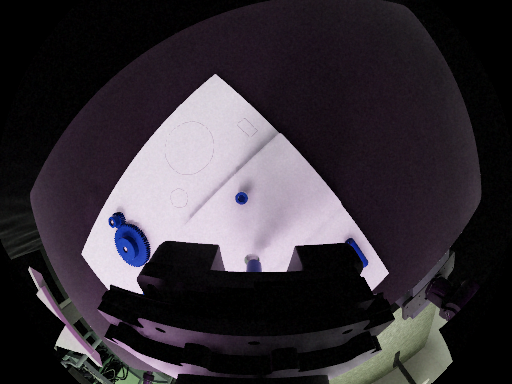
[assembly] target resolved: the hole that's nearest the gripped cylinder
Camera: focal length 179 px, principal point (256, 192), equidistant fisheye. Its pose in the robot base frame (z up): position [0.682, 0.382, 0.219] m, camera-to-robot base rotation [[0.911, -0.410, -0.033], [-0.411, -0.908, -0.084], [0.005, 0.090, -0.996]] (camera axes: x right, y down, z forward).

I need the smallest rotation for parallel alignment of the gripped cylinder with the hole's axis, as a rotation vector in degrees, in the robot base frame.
[-1, 0, 0]

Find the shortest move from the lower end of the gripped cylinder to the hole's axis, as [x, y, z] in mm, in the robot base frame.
[-3.5, -1.7, 0.0]

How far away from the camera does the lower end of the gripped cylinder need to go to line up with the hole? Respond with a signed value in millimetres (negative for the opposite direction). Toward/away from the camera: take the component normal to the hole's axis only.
3

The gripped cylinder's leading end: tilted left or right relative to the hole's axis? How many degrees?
0°

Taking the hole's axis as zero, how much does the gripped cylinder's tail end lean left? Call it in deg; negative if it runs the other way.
0

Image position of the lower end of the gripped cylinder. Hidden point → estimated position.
(254, 265)

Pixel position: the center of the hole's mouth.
(251, 260)

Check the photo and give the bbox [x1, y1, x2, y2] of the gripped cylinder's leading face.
[246, 259, 261, 271]

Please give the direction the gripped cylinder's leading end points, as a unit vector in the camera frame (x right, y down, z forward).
[-0.01, -0.10, 1.00]

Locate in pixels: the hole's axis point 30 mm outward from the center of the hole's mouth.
(251, 273)

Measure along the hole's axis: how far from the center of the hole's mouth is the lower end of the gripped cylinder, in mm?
Can't tell exactly at this size: about 5 to 26 mm. A closer look would settle it.

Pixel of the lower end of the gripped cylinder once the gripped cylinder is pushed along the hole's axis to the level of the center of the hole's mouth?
(254, 258)

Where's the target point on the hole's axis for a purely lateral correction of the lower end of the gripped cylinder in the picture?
(251, 268)
